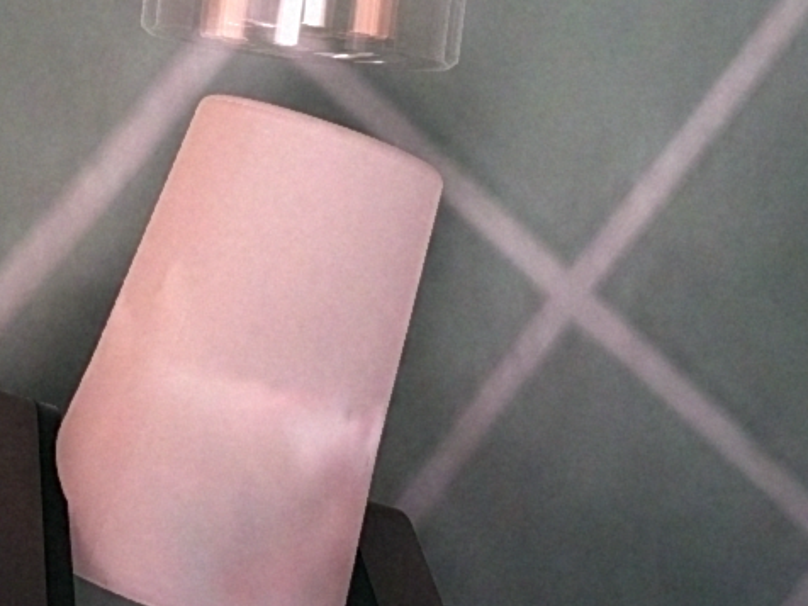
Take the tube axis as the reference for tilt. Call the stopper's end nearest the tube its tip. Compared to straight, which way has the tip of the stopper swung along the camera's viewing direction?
Away from the camera
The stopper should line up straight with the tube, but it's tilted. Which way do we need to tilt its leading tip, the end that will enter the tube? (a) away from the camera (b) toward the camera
b
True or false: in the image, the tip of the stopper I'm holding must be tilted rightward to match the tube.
False
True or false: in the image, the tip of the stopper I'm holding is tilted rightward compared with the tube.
True
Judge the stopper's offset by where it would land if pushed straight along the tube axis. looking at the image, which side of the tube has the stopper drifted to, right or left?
right
